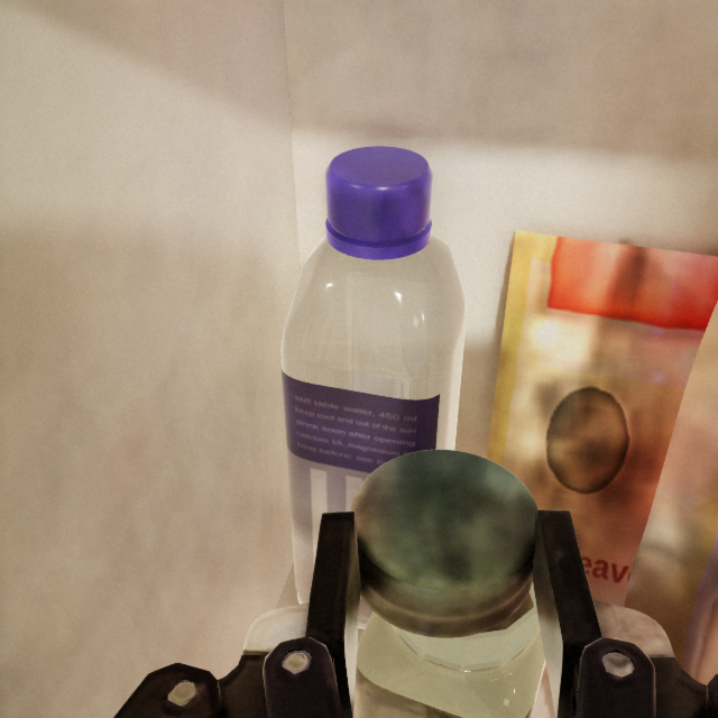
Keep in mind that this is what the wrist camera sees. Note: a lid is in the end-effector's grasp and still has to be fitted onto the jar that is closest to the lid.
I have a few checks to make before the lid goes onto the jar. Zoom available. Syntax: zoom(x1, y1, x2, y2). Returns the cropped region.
zoom(260, 350, 620, 710)
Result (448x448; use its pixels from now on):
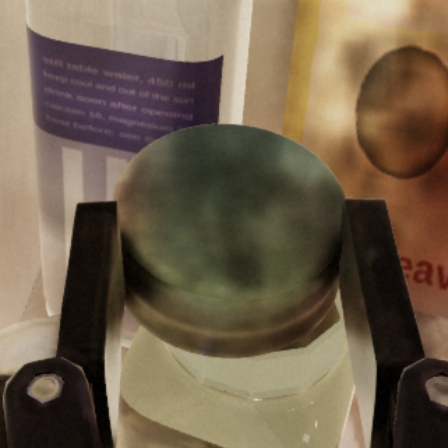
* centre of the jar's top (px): (256, 274)
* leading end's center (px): (224, 258)
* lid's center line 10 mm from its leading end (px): (226, 222)
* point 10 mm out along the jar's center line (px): (259, 240)
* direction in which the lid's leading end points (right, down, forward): [0.02, 0.82, 0.57]
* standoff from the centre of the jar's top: 6.5 mm
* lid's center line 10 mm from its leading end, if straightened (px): (227, 223)
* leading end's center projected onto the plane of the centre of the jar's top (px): (222, 280)
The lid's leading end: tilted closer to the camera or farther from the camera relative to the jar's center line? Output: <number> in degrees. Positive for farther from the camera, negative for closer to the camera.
-1
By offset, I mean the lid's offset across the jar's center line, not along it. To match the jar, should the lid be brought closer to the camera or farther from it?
Farther
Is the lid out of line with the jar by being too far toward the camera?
Yes
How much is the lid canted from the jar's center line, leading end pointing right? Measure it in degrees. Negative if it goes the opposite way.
1
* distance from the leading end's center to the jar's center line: 6.9 mm
